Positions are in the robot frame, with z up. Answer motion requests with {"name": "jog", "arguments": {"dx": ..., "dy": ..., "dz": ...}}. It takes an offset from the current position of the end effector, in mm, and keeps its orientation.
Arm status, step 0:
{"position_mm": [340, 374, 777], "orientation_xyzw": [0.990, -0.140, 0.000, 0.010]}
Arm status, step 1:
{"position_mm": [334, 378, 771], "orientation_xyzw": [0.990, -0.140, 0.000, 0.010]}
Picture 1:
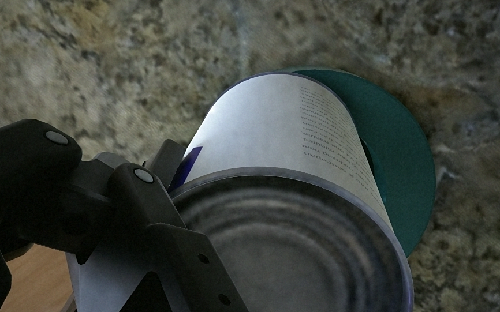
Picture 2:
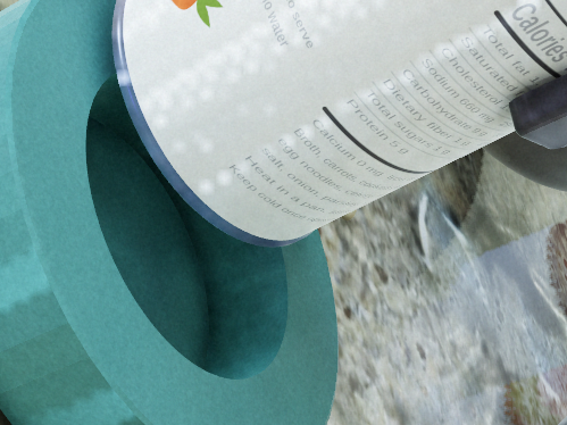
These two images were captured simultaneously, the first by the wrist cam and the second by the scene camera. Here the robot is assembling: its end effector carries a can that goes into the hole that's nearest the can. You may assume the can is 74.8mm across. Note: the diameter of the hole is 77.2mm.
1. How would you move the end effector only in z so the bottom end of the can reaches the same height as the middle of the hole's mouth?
{"name": "jog", "arguments": {"dx": 0, "dy": 0, "dz": -10}}
